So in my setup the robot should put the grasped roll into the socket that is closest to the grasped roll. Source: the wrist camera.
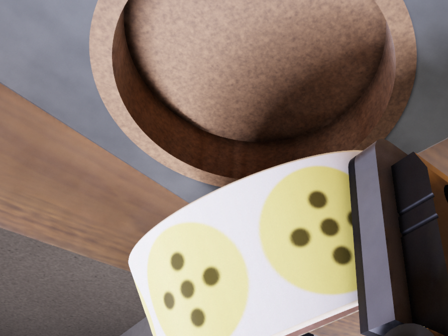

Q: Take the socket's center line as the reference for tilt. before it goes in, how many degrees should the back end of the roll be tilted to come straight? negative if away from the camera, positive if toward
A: +21°

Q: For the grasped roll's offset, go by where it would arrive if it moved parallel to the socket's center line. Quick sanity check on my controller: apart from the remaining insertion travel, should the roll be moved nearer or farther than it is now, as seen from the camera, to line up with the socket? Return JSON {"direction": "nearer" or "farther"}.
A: {"direction": "nearer"}

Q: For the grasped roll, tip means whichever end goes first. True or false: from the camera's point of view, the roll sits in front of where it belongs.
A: False

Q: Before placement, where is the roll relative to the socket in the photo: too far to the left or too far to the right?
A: It's too far to the right.

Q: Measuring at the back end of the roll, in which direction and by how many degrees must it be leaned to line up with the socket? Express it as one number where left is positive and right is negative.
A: +22°

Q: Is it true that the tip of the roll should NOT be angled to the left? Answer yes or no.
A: yes
